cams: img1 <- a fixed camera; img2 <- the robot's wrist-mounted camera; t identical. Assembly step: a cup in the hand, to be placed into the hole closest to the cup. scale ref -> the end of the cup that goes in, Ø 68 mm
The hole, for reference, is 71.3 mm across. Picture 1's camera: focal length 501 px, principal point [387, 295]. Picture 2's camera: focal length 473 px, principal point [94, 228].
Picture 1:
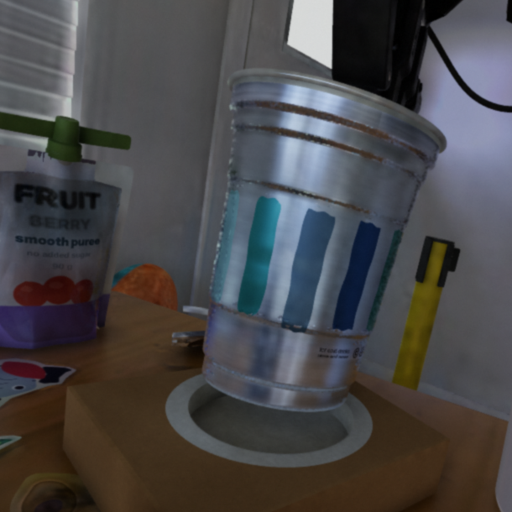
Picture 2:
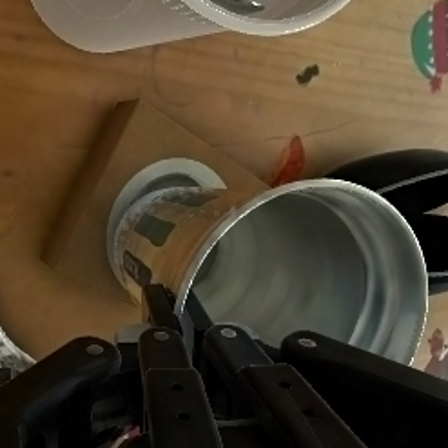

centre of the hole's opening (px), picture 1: [274, 408]
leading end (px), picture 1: [276, 384]
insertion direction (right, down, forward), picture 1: [-0.21, 0.95, 0.22]
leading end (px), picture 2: [167, 244]
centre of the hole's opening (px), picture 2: [174, 233]
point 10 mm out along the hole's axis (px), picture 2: [183, 236]
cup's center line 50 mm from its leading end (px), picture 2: [207, 267]
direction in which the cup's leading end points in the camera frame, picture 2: [-0.23, -0.19, 0.96]
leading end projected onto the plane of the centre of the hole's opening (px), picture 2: [161, 242]
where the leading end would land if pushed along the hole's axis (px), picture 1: [273, 397]

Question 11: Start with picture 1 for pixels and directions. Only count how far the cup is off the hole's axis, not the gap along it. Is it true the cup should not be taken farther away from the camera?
Yes

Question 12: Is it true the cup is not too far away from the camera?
No

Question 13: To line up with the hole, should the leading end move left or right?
right

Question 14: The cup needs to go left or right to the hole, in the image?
Right

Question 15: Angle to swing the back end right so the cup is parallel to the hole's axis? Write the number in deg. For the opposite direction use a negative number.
-3

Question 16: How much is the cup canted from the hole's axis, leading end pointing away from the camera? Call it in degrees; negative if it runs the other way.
-8

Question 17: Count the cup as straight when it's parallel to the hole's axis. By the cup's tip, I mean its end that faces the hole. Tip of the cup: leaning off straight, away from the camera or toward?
Toward

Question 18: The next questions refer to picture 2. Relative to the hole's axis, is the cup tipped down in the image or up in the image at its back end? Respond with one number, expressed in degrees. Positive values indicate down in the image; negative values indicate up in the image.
3

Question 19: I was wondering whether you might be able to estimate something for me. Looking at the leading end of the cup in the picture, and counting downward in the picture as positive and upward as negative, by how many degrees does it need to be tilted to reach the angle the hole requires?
+3°

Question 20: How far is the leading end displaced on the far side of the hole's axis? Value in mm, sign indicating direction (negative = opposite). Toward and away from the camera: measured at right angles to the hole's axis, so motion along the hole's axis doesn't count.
-6.1
